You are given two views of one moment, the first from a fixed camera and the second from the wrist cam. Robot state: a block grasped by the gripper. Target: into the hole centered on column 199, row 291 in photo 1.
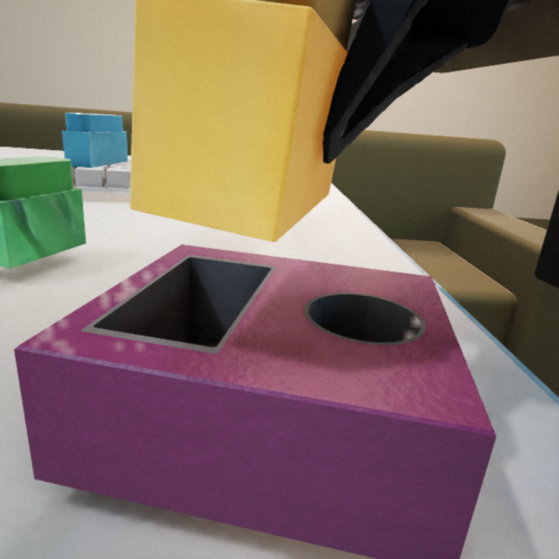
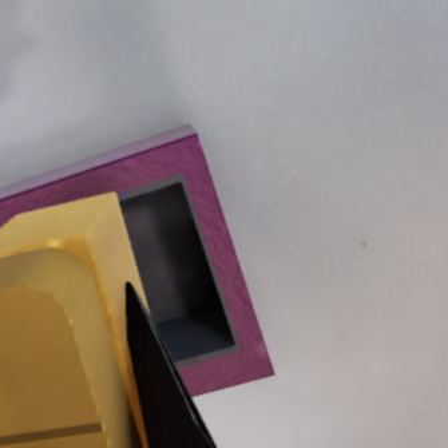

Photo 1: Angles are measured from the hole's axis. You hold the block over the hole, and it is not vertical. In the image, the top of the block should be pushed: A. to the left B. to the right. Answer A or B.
A

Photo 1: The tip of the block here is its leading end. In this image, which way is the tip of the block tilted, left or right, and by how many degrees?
Left, 4 degrees

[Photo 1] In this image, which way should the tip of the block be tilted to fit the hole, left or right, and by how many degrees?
Right, 4 degrees

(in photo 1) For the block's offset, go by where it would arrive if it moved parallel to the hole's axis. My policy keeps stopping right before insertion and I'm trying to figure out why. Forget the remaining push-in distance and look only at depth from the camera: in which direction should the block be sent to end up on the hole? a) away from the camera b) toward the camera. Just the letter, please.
a

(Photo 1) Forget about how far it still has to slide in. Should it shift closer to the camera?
No

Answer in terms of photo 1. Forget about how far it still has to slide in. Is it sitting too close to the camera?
Yes

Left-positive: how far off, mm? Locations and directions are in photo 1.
-14 mm

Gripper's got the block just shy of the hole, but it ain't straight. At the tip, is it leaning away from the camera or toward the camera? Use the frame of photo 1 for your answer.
Away
